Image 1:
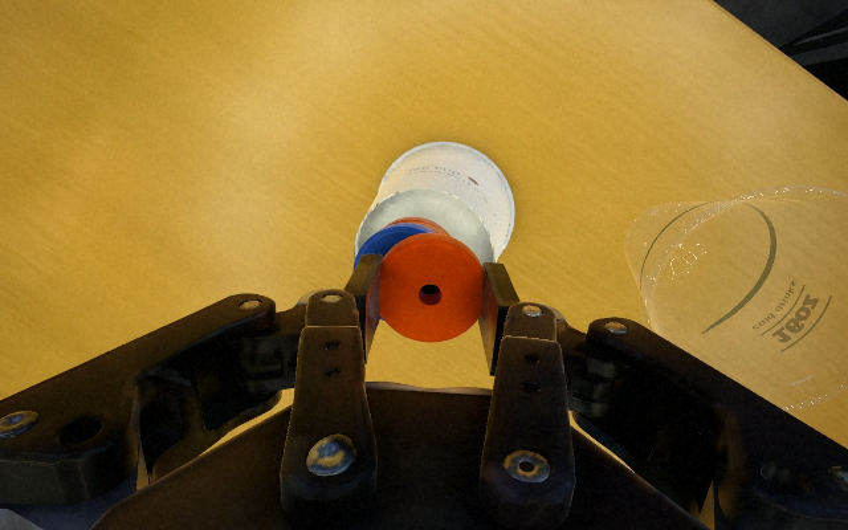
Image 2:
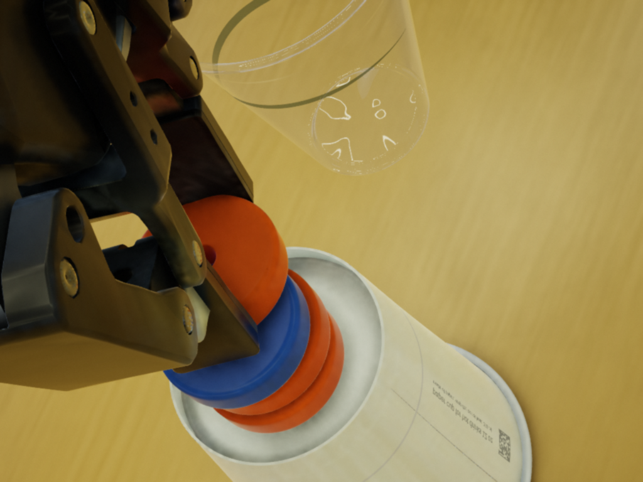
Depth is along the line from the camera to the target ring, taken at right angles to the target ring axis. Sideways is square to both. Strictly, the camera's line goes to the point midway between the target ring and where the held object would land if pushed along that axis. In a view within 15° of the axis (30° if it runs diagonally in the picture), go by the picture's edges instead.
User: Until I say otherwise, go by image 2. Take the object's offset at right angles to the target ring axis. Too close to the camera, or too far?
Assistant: Too far.
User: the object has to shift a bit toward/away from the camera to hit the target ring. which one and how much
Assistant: toward, 8.2 mm
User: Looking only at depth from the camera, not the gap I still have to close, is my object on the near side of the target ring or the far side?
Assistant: It's on the far side.
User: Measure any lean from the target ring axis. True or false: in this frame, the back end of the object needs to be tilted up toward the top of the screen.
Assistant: False
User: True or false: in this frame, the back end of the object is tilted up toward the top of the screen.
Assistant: True
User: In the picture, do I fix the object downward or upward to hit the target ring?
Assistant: Fix it downward in the picture.
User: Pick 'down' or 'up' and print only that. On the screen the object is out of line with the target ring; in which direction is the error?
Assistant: up
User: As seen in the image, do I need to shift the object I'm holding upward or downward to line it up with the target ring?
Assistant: downward
